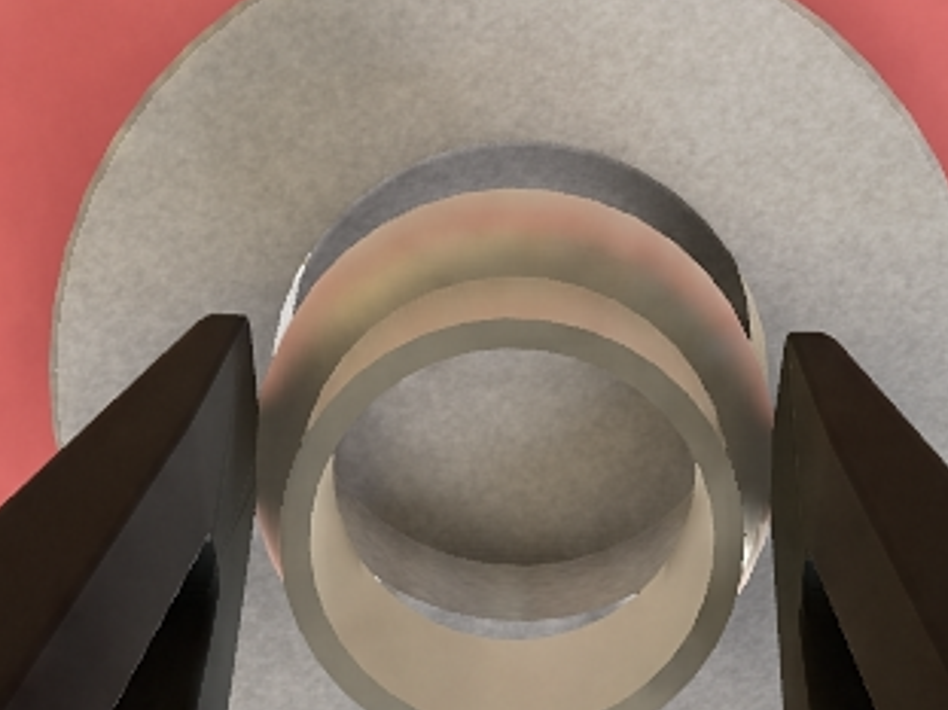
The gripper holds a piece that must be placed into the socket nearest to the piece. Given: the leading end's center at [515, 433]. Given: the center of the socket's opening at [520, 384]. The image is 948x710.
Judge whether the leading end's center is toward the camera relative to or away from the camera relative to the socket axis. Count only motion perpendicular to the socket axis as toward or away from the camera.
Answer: Toward
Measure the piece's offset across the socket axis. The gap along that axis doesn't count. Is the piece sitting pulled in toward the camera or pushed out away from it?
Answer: Pulled in toward the camera, 2.2 mm.
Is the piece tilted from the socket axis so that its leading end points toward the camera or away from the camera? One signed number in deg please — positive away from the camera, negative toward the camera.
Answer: -1
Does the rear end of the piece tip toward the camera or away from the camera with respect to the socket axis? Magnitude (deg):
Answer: Away, 1°
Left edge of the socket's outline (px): [271, 378]
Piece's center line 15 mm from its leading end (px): [512, 522]
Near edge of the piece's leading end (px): [522, 188]
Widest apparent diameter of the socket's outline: 497 px
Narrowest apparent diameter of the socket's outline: 477 px
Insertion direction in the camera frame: [-0.01, -0.11, 0.99]
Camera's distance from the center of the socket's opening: 14.0 cm
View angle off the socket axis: 19°
